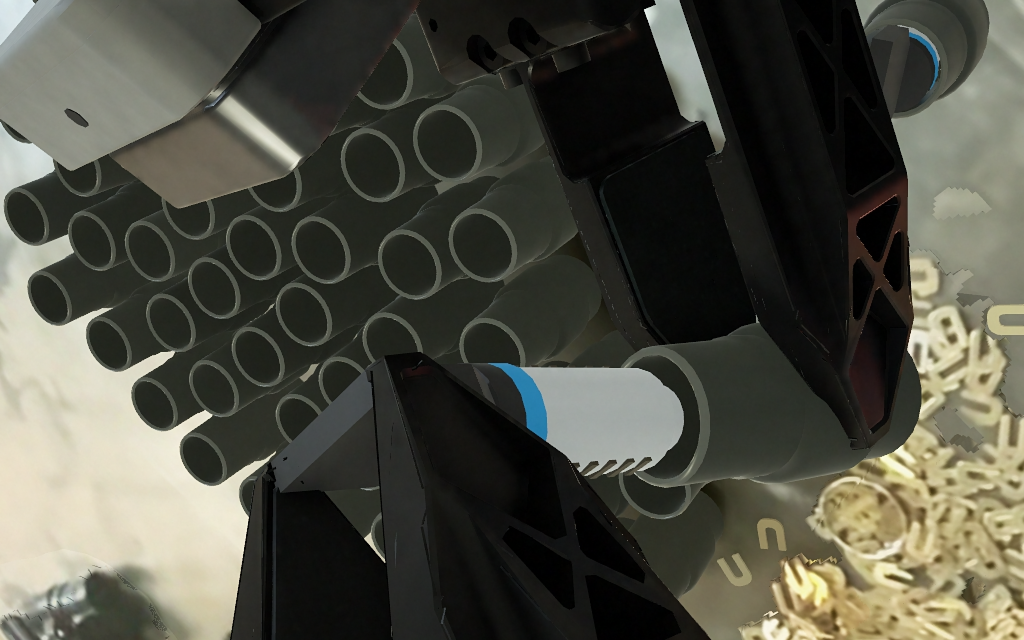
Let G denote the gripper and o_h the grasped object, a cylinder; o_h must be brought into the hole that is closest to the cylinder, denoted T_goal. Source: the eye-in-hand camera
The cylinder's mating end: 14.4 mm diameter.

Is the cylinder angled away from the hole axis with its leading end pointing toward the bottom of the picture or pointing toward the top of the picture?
down
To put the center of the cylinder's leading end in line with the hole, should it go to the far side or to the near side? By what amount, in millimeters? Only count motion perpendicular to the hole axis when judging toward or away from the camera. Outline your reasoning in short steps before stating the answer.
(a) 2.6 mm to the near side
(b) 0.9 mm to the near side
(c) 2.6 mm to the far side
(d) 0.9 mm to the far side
Leading end at x=656, y=418, hole at x=654, y=417
Gap along the axis ≈ 2.0 mm
Pushed straight in, it lands at x=666, y=417
Its miss has a component of 12.2 px to the near side
Scale that way ≈ 4.63 px/mm
Offset = 12.2 / 4.63 = 2.6 mm
Answer: c
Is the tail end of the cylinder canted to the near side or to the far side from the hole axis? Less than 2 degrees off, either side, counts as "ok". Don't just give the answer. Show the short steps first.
If it were straight, the cylinder would be seen about 48° from end-on
It's seen about 39° from end-on
Its tail end leans 48 - 39 = 9° to the near side, so its leading end points to the far side
Answer: near side
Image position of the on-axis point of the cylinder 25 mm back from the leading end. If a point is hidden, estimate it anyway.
x=534, y=423
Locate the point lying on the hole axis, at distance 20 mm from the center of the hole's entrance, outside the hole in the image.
x=546, y=431
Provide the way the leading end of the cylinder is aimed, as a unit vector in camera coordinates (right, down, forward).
[0.72, 0.03, 0.69]
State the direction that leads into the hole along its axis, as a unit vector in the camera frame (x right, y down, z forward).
[0.81, -0.05, 0.58]
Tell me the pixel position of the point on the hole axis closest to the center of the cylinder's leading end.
x=644, y=418
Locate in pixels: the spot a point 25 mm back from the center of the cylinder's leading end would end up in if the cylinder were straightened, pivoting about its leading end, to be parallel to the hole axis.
x=516, y=436
